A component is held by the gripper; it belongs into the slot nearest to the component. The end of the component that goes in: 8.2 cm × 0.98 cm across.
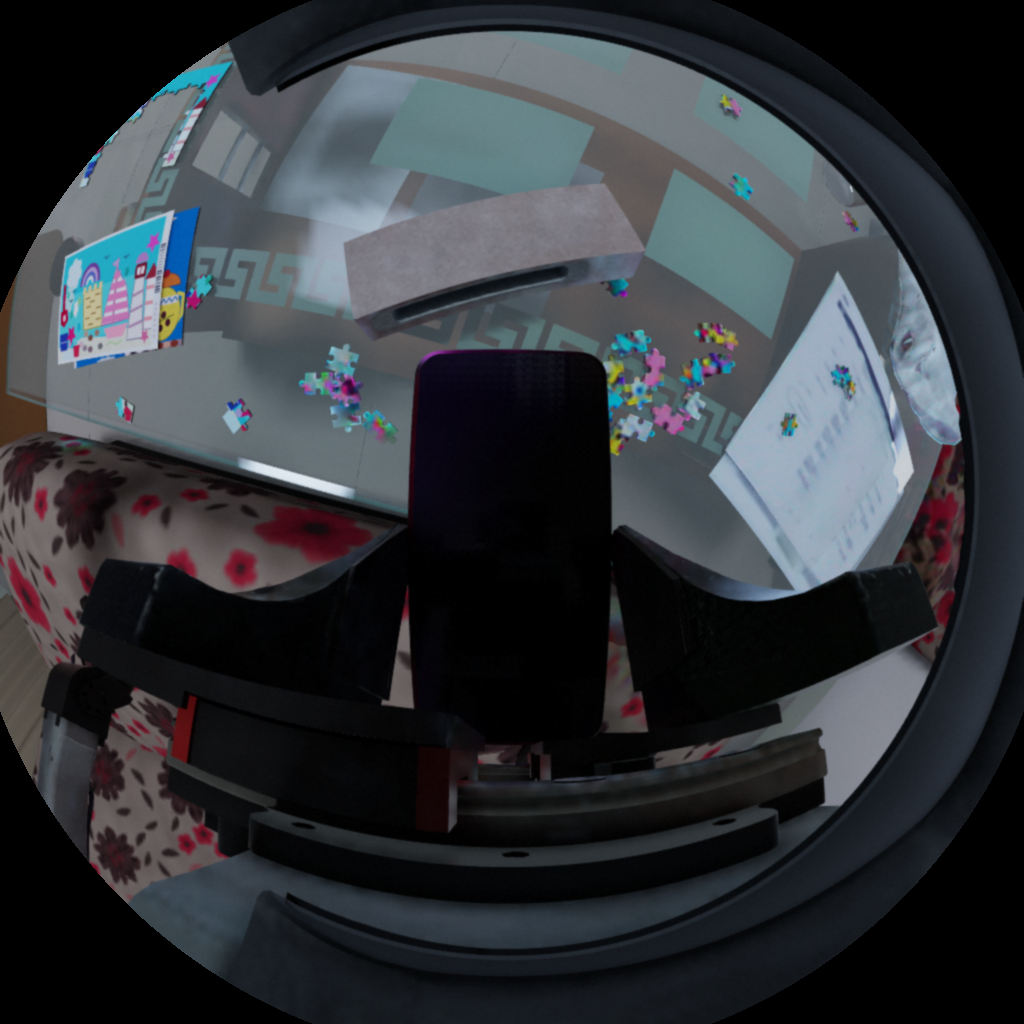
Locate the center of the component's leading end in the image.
(511, 351)
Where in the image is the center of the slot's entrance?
(481, 291)
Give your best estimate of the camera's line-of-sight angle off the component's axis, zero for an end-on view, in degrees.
63.2 deg
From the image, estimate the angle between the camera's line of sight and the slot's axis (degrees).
55.7 deg
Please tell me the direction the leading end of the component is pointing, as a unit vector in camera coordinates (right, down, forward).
[0.01, -1.00, 0.04]
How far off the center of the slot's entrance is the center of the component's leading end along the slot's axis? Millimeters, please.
36 mm
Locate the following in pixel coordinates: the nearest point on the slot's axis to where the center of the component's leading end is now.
(502, 354)
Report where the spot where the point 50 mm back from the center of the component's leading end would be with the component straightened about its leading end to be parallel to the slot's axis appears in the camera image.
(546, 459)
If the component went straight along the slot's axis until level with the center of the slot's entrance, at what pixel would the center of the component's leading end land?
(490, 288)
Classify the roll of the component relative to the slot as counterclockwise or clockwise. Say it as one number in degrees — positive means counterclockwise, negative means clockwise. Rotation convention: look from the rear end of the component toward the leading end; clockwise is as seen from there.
-1.2
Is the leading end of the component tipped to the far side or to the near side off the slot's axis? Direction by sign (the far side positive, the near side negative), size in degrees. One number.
+3.6
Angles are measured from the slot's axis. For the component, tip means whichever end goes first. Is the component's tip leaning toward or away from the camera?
It's leaning away from the camera.
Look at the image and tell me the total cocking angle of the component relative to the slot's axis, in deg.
16.9 deg
